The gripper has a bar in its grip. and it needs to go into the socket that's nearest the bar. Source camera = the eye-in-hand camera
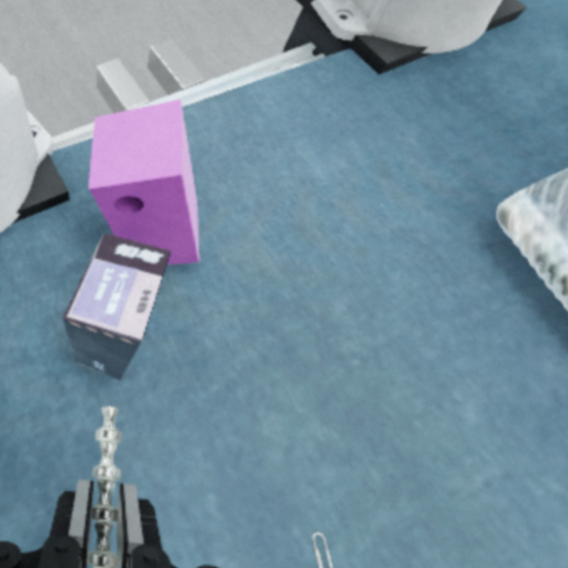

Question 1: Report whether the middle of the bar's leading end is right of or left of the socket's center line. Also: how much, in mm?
5.0 mm left
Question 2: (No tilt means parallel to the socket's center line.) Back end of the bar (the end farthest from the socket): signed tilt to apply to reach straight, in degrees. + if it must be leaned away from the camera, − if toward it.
9.1°
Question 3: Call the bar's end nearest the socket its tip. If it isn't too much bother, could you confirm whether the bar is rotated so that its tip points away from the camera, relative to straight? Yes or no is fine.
Yes
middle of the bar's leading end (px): (110, 406)
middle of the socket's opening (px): (128, 204)
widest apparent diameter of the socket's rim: 30 px
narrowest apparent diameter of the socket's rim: 17 px
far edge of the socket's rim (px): (128, 213)
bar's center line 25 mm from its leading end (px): (107, 462)
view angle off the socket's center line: 55.9°
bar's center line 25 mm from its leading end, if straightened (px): (107, 463)
